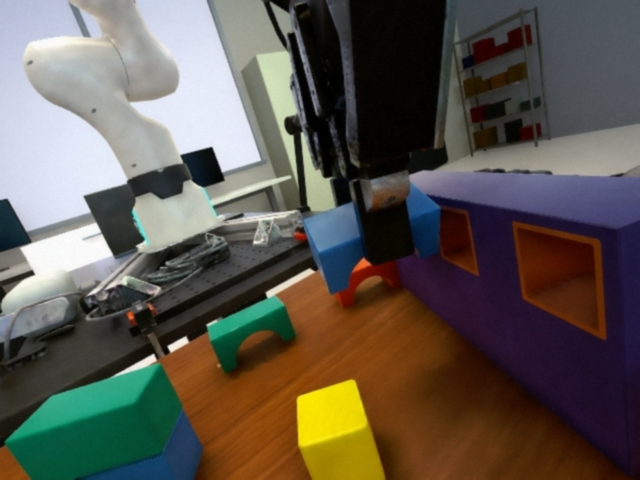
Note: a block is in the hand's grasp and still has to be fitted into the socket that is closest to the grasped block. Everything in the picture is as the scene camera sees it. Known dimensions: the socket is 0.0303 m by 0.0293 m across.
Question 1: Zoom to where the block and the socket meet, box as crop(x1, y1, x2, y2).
crop(330, 80, 560, 310)
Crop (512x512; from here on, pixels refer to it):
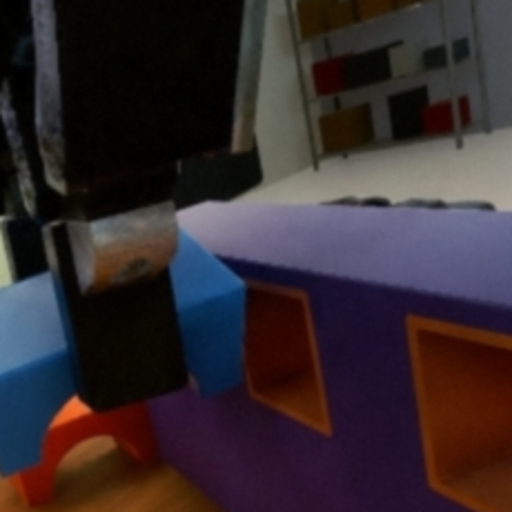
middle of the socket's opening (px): [275, 350]
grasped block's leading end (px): [209, 302]
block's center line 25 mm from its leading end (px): [111, 340]
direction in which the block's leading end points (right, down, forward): [0.93, -0.35, 0.10]
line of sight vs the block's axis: 66 degrees
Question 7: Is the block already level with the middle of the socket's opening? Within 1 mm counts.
no
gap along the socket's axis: 12.5 mm
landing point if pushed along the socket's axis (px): [258, 285]
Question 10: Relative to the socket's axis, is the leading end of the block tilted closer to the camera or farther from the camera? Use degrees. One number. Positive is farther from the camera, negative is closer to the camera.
0
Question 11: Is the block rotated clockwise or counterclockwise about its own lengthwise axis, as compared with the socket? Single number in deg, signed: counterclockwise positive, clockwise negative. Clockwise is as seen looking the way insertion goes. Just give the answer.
-25
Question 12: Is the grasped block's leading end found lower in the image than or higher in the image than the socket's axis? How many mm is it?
15.6 mm higher
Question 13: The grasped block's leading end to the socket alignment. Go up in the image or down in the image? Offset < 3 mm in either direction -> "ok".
down
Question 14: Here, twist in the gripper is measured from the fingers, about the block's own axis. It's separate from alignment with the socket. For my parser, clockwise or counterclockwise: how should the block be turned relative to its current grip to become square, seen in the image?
counterclockwise
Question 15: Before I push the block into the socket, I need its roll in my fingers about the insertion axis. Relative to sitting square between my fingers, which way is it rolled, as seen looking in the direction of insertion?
Clockwise
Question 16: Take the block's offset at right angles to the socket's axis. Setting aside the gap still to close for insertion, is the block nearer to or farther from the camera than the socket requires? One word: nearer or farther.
nearer
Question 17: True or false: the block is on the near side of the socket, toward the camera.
True
